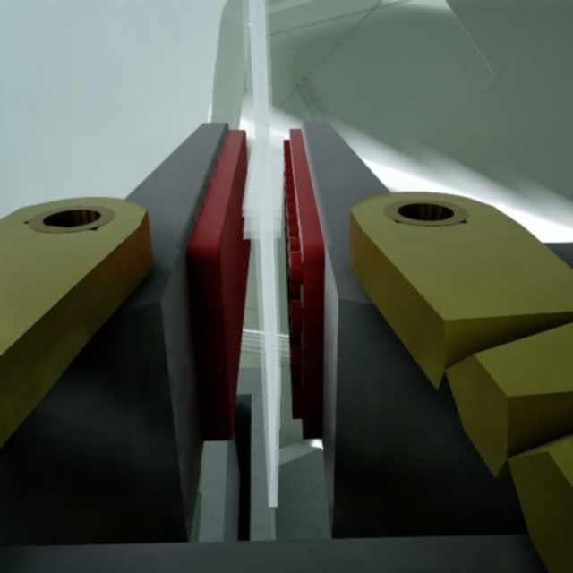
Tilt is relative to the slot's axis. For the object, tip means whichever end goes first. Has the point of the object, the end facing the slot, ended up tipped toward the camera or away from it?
Toward the camera
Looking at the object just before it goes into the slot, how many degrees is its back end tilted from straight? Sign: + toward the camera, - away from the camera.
-11°
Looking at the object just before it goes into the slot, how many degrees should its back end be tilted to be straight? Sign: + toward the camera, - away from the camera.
+11°
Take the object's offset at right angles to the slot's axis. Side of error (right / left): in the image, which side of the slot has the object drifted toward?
Right
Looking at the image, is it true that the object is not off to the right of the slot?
No
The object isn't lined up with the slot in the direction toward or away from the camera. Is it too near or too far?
Too near
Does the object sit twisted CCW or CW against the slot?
It sits twisted 2° CW.
